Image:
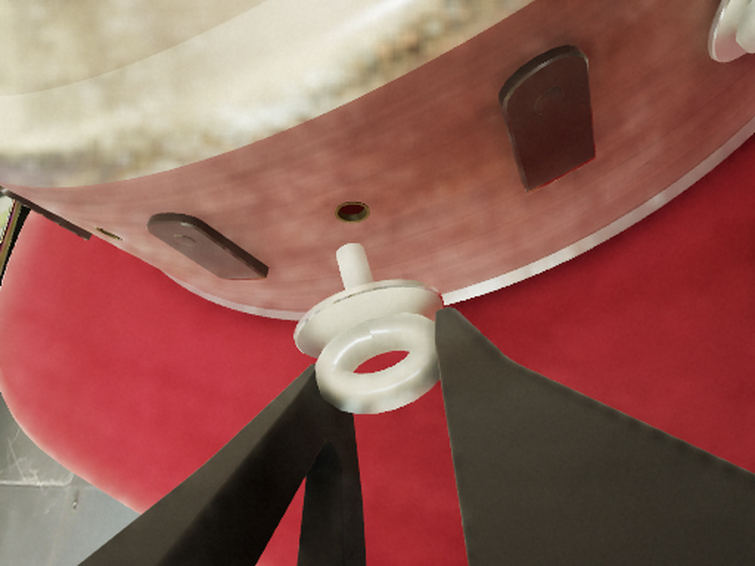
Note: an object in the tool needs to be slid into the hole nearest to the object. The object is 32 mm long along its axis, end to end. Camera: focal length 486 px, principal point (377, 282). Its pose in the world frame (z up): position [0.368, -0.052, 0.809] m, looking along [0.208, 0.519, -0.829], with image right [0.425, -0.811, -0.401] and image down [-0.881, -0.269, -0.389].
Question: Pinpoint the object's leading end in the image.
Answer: (349, 251)

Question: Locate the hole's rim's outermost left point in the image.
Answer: (338, 214)

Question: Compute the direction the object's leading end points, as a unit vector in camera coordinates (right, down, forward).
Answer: [-0.26, -0.84, 0.48]

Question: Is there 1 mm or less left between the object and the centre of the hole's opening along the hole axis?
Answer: No

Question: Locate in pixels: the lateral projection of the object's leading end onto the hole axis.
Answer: (355, 270)

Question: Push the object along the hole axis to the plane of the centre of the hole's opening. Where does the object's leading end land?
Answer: (346, 191)

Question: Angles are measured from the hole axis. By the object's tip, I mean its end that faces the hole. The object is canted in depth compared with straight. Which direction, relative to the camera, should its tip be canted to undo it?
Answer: Toward the camera

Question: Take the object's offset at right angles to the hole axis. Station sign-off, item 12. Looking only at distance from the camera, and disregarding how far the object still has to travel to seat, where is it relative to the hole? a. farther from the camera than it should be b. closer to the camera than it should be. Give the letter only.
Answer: b

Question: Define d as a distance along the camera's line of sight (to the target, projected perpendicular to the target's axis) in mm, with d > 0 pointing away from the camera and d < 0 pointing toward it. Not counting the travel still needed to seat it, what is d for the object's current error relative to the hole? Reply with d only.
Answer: -8.0

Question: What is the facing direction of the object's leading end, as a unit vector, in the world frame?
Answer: [0.73, 0.68, 0.03]

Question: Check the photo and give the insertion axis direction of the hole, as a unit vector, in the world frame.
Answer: [0.85, 0.53, 0.00]

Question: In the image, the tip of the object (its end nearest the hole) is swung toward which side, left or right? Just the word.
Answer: left

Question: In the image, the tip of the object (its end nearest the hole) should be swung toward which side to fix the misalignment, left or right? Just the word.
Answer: right

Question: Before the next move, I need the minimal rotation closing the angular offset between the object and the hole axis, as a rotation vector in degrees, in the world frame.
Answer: [-1, 1, -11]

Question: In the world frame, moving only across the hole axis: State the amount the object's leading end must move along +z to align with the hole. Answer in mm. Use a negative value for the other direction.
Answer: -7.7
